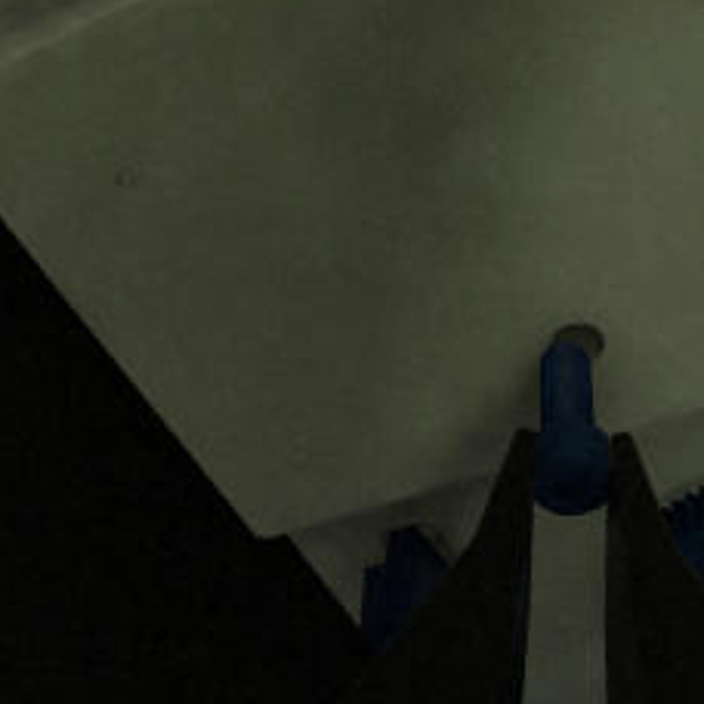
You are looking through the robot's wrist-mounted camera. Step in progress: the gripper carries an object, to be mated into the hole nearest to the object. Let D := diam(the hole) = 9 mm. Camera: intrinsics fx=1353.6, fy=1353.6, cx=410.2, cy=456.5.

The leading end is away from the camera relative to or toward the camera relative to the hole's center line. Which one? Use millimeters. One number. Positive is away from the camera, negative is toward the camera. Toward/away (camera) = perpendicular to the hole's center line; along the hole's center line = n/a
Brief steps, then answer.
Leading end at (565, 361), hole at (577, 345)
Gap along the axis ≈ 10.1 mm
Pushed straight in, it lands at (563, 322)
Its miss has a component of 23.6 px toward the camera
Scale that way ≈ 4.64 px/mm
Offset = 23.6 / 4.64 = 5.1 mm
So: -5.1
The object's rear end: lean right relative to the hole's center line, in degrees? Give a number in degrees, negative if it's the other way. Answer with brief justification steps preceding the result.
Leading end at (565, 361)
20 mm back along its center line: (569, 449)
If it were straight, that would be at (569, 448)
The difference has a component of 0.0 px right
At about 6.69 px/mm, that's 0.0 / 6.69 = 0.0 mm
Its rear end leans asin(0.0 / 20) = 0° that way
So: 0
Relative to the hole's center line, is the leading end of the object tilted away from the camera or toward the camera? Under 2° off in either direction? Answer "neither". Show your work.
If it were straight, the object would be seen about 40° from end-on
It's seen about 41° from end-on
Its rear end leans 41 - 40 = 1° away from the camera, so its leading end points toward the camera
So: neither
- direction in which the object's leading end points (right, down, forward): [0.05, -0.71, 0.71]
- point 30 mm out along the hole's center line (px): (585, 470)
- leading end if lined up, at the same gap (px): (580, 384)
